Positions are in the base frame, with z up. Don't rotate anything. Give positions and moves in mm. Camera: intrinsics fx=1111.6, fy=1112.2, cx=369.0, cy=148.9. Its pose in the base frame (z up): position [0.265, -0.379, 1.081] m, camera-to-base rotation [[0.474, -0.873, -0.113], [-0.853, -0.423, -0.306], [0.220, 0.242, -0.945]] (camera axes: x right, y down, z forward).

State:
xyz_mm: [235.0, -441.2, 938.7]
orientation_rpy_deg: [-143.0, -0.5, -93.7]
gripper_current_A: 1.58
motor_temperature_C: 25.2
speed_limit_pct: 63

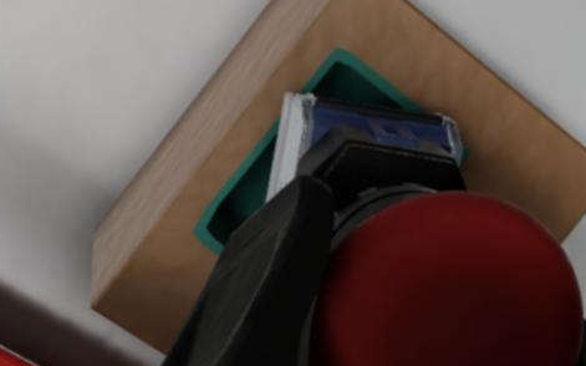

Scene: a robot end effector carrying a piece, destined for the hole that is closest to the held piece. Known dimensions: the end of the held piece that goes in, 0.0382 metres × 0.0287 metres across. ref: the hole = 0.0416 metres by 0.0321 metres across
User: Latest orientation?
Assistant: [-143.0, -0.5, -93.7]

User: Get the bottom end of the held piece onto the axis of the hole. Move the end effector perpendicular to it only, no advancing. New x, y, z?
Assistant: [233.1, -440.8, 938.7]
